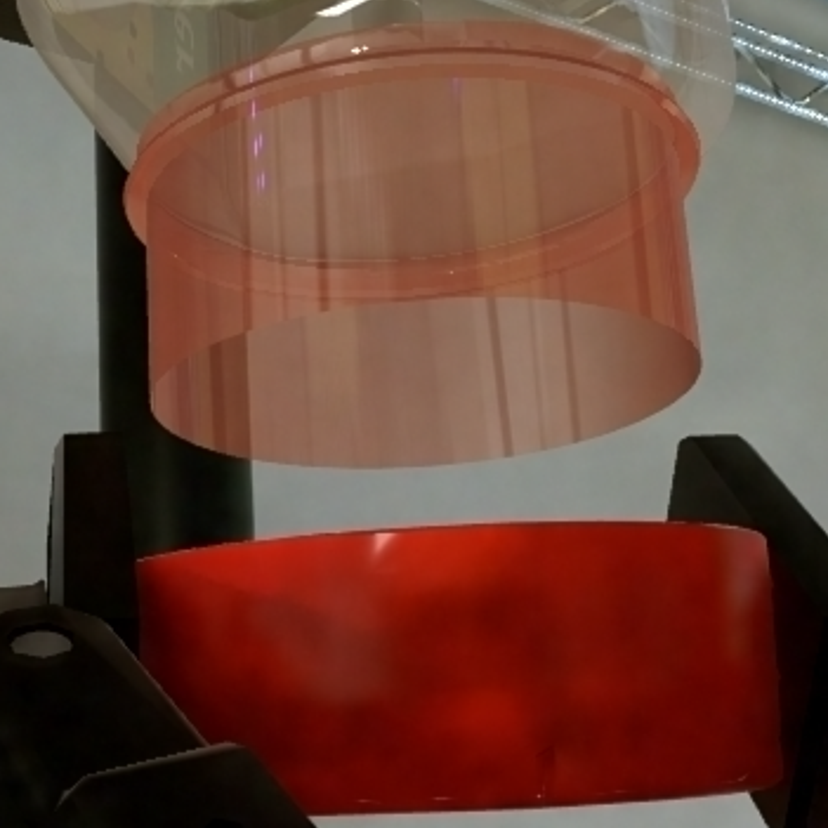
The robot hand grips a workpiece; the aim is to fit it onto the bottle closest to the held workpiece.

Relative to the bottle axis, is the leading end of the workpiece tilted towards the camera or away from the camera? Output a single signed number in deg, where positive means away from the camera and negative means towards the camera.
-7

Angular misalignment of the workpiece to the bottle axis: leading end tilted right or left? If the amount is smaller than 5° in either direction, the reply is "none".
none

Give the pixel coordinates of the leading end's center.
x=432, y=559

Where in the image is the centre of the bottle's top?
x=408, y=204

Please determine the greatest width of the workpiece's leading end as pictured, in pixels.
651

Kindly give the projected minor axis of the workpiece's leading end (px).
58

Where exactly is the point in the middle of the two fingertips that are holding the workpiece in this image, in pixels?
x=393, y=514

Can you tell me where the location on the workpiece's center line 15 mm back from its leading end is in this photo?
x=443, y=734

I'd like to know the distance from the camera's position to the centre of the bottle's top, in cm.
16.2 cm

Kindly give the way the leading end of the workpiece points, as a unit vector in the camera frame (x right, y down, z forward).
[-0.04, -0.99, 0.15]

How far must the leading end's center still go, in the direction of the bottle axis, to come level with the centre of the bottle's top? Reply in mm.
33.3 mm

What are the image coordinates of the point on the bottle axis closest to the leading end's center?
x=432, y=559
